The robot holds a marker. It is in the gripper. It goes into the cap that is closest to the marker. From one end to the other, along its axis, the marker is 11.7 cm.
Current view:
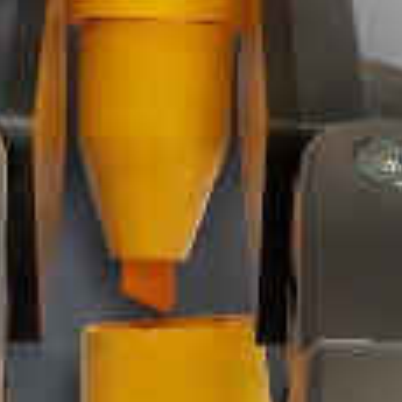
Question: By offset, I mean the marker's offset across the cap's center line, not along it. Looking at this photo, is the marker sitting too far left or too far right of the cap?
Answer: It's sitting too far left.

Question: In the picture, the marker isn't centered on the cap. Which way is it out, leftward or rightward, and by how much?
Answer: Leftward, 1.6 mm

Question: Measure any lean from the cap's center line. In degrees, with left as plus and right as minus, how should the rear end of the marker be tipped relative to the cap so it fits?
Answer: +5°

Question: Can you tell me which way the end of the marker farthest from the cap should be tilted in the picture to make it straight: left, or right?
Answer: Left
